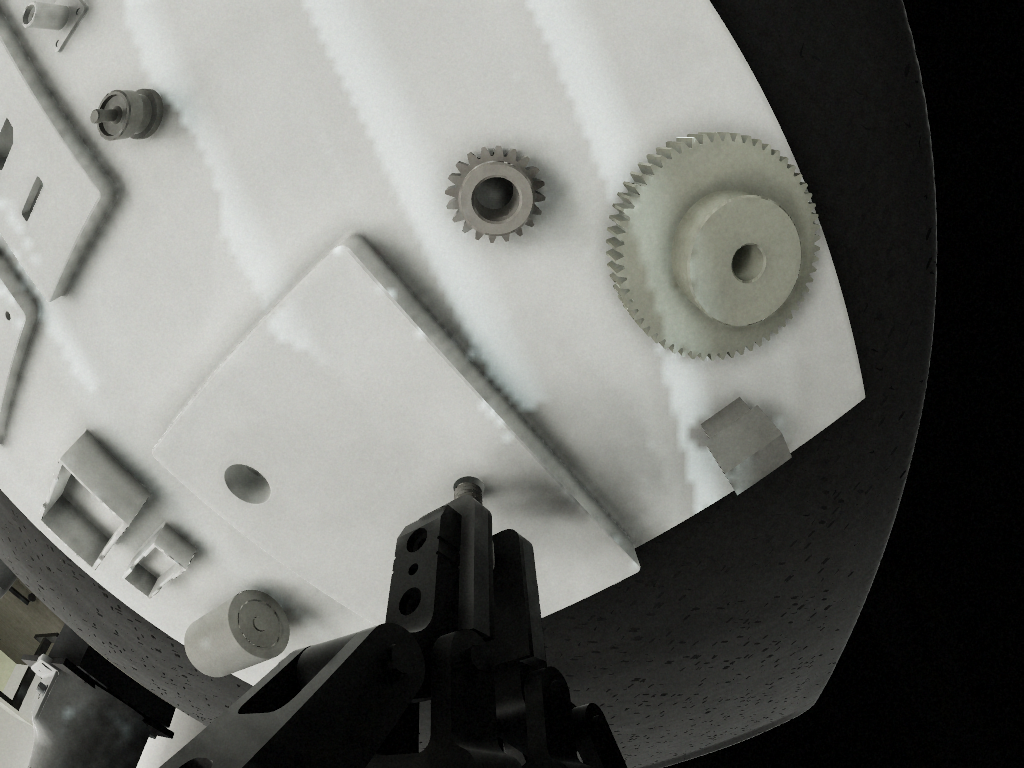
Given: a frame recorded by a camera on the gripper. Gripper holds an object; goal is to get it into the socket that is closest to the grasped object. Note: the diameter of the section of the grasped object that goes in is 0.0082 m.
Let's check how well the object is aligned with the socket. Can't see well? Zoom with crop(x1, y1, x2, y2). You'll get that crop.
crop(410, 440, 510, 540)
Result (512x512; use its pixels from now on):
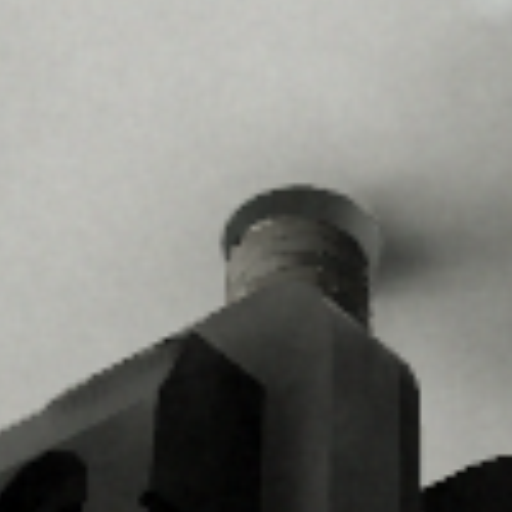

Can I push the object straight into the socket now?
Yes. It's lined up and straight, so slide it straight in.

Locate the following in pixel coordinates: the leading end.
(297, 262)

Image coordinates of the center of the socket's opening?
(301, 247)

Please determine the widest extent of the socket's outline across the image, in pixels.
154

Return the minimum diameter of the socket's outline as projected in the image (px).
114

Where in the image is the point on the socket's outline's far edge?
(300, 303)

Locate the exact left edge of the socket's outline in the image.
(223, 245)

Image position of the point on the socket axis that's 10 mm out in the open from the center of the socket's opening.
(299, 366)

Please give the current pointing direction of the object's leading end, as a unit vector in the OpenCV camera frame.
[-0.08, -0.51, 0.86]

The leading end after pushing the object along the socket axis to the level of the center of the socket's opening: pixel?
(297, 247)
